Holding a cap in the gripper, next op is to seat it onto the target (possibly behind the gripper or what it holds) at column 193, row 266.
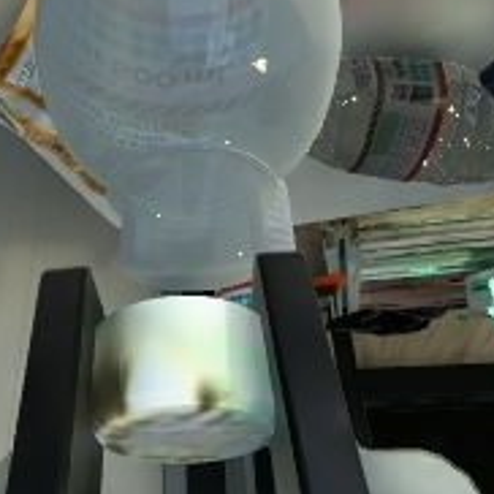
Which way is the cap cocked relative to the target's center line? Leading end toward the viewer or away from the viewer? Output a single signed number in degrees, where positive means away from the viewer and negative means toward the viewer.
12

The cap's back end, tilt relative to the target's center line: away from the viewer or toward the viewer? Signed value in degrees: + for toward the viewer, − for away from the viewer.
12

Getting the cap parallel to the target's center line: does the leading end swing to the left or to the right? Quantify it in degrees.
1° right

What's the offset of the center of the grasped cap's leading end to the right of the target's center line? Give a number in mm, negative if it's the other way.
-2.2
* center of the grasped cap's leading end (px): [181, 341]
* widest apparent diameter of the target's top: 148 px
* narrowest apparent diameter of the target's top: 56 px
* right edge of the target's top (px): [267, 265]
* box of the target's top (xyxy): [120, 235, 267, 291]
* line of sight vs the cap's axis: 64°
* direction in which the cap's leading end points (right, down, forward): [-0.01, -0.73, 0.68]
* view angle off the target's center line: 68°
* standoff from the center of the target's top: 11.7 mm
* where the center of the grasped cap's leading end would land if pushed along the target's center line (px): [179, 270]
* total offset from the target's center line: 2.7 mm
